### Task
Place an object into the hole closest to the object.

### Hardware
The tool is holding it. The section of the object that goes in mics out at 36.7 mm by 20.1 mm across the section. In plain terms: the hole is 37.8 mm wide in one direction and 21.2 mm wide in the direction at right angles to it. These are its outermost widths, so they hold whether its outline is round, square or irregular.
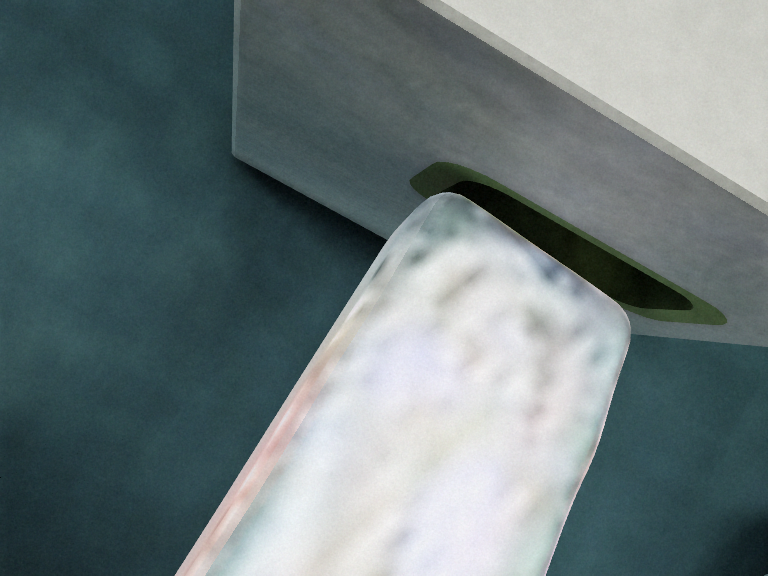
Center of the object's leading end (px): (519, 265)
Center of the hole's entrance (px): (561, 250)
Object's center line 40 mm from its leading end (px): (394, 515)
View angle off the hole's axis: 76°
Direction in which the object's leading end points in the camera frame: [0.46, -0.77, 0.44]
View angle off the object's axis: 58°
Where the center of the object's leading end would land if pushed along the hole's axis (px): (532, 236)
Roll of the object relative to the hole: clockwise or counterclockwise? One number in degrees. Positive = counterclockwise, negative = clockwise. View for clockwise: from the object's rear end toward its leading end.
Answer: +1
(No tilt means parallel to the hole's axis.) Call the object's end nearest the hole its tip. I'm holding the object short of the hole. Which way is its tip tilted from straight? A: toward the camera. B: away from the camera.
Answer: B
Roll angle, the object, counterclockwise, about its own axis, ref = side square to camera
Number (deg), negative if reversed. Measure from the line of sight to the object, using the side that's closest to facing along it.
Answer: -17
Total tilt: 20°
